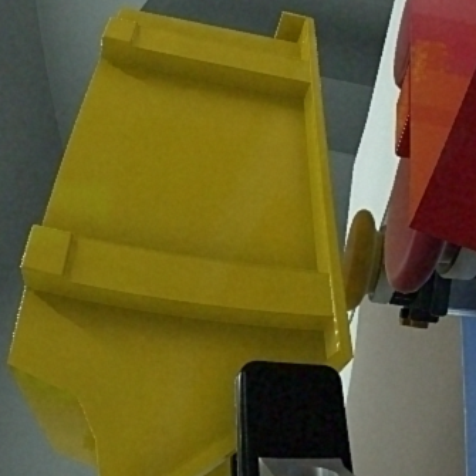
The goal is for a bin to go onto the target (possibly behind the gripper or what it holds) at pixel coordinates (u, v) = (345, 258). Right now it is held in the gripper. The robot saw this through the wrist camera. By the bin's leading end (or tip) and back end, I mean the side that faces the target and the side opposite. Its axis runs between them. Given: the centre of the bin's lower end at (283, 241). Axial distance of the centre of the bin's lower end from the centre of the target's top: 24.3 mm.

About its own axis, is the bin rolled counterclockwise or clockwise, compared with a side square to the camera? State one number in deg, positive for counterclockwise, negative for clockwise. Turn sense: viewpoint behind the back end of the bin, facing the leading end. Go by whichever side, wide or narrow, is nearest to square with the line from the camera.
+35

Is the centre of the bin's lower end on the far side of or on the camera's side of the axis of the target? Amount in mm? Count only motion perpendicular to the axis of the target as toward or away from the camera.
Can't tell exactly from this view: probably between 19 mm to the camera's side and 3 mm to the far side. I'd look again from closer, or from another side.

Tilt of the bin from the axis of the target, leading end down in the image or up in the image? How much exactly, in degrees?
4 degrees up

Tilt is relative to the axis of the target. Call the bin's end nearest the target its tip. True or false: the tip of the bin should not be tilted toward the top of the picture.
True

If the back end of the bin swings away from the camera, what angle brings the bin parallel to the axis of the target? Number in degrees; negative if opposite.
+13

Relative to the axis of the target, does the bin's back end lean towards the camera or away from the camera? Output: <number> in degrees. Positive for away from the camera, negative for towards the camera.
-13

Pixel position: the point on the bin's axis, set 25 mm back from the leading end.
(217, 232)

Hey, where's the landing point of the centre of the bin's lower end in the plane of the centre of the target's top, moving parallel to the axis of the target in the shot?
(347, 253)
